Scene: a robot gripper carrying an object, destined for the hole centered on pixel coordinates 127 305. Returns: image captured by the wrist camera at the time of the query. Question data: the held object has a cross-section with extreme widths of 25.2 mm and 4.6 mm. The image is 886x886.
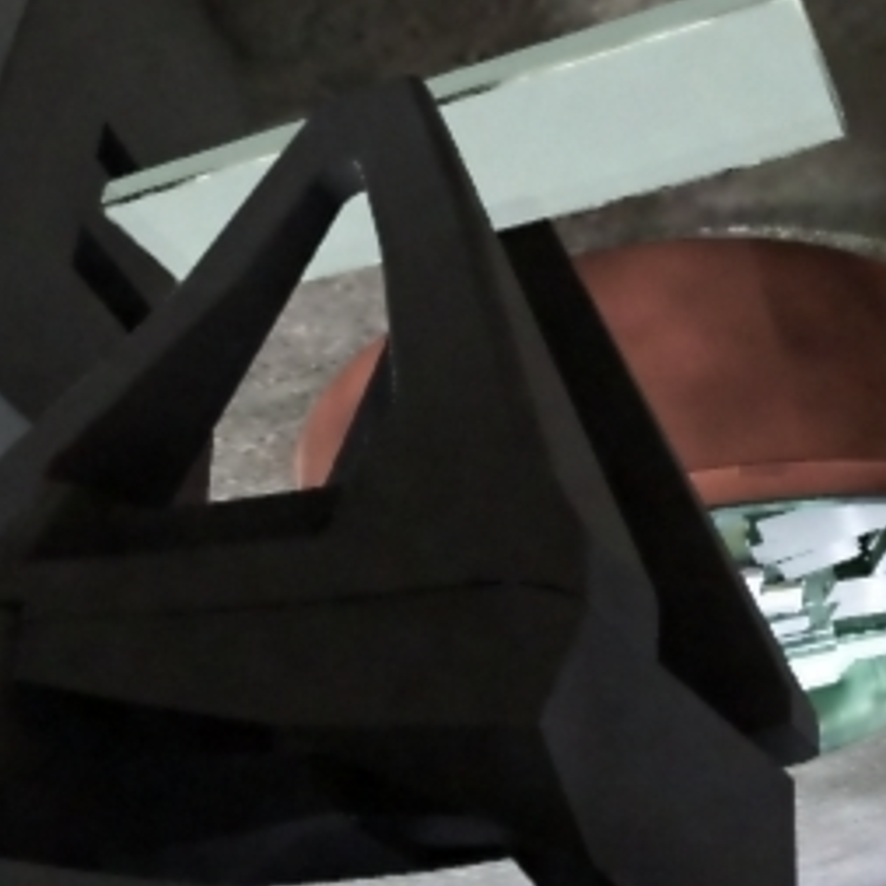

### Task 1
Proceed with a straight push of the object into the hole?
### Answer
Not yet. Swing the object's tail end 12 deg away from the camera, pivoting on its leading end. Twist it 2 deg clockwise, as seen from its tail end. Shift the object 7 mm down in the image and 3 mm towards the camera. Then guide it straight in.
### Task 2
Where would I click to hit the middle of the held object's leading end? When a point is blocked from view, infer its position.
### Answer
(156, 246)
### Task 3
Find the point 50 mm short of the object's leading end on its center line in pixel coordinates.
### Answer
(464, 159)
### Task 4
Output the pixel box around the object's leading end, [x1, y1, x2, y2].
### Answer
[97, 182, 209, 305]
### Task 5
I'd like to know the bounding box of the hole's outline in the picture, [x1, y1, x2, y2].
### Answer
[70, 220, 176, 383]
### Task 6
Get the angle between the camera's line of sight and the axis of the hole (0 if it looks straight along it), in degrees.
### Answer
62 deg
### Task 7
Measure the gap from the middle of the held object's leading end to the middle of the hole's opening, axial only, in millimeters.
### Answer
6 mm
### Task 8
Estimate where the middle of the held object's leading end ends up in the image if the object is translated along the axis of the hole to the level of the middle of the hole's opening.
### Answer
(122, 255)
